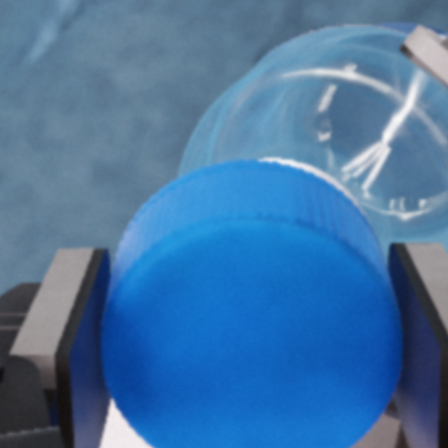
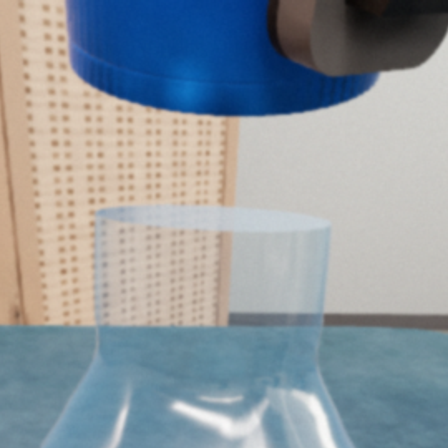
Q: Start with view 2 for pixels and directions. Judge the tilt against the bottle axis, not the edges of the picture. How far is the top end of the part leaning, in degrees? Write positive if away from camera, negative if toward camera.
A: -19°

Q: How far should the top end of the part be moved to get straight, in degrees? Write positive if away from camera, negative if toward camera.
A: +19°
